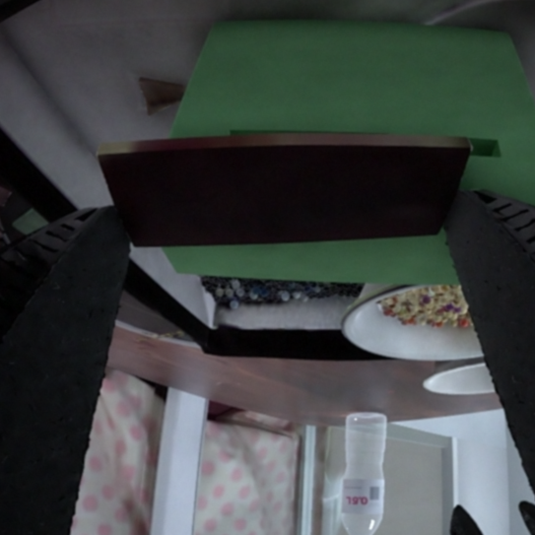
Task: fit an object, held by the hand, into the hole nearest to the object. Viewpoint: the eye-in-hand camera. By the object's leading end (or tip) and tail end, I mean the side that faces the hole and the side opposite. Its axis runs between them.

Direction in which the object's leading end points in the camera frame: [-0.06, 0.66, 0.75]
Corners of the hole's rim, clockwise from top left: [229, 129], [497, 139], [501, 157], [224, 147]
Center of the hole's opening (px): [364, 141]
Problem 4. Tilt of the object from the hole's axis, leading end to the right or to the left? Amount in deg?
Left, 4°
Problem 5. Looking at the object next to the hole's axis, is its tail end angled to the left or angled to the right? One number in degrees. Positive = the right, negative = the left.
+4
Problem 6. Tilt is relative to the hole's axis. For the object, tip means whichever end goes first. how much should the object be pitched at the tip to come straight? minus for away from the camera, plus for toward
-7°
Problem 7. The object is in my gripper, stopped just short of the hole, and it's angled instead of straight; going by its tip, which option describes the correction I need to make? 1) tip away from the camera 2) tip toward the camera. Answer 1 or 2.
1
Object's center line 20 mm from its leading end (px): [282, 159]
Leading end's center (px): [284, 239]
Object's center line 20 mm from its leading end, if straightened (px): [272, 171]
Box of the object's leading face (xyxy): [134, 229, 436, 248]
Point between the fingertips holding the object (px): [285, 199]
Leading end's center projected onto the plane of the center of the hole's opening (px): [285, 244]
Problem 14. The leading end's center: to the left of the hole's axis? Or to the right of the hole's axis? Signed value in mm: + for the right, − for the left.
-16.6
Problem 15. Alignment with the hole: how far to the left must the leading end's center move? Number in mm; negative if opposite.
-16.6
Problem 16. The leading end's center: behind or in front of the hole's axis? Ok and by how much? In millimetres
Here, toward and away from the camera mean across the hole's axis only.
In front, 25.8 mm
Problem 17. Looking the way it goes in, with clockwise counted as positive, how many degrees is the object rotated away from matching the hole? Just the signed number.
-7
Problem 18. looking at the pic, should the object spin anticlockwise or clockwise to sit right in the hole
clockwise
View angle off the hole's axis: 43°
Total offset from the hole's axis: 30.6 mm
